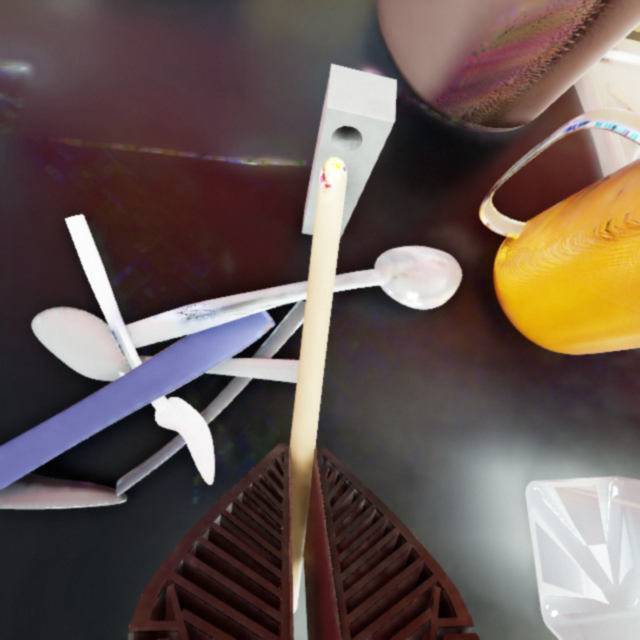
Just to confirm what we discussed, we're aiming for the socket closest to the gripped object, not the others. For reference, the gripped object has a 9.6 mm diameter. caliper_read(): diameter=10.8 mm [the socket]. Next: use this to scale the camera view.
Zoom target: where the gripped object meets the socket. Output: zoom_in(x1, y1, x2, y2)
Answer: zoom_in(260, 90, 440, 270)
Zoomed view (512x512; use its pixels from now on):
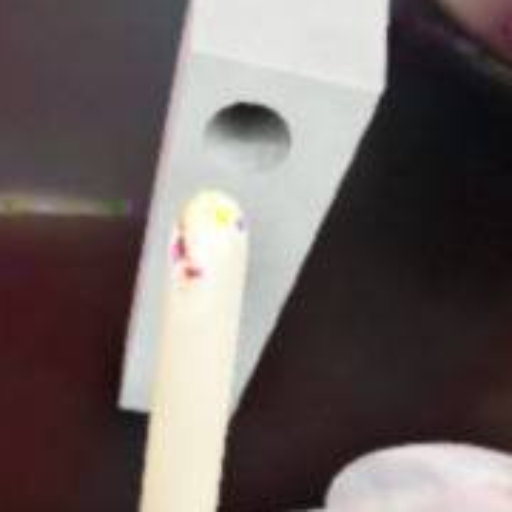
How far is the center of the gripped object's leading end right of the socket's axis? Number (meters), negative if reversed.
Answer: -0.0034
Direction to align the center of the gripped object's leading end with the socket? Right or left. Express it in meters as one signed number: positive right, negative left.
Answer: 0.0034
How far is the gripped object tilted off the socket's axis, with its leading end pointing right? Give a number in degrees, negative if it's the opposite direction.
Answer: 1
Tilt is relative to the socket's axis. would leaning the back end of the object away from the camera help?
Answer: no
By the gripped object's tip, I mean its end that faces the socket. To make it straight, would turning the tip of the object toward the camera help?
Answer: No
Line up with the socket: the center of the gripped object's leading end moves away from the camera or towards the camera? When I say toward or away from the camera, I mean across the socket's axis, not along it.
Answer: Towards
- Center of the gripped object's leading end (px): [213, 201]
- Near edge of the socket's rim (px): [251, 101]
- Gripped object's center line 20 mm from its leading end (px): [196, 348]
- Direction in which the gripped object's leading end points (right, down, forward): [0.11, -0.98, 0.17]
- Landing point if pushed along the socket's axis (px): [216, 164]
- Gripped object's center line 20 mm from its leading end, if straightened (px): [199, 343]
